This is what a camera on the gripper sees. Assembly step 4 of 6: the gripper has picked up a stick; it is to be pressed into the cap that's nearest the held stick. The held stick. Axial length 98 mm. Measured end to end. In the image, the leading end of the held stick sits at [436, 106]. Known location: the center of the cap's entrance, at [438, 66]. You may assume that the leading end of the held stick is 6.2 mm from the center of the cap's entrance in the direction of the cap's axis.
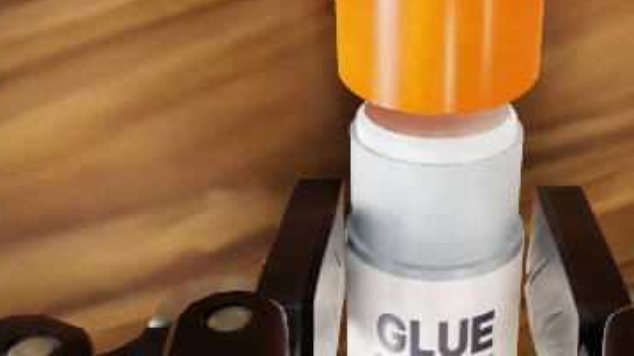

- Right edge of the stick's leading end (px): [518, 107]
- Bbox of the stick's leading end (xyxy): [356, 77, 516, 140]
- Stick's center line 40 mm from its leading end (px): [432, 340]
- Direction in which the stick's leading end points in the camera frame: [0.00, -0.92, -0.38]
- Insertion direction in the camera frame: [-0.01, -0.88, -0.47]
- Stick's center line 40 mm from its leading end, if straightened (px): [434, 324]
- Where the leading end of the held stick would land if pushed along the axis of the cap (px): [437, 66]
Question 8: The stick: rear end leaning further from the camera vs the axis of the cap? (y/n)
No
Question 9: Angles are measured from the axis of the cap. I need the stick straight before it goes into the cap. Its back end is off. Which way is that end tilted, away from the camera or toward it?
Toward the camera.
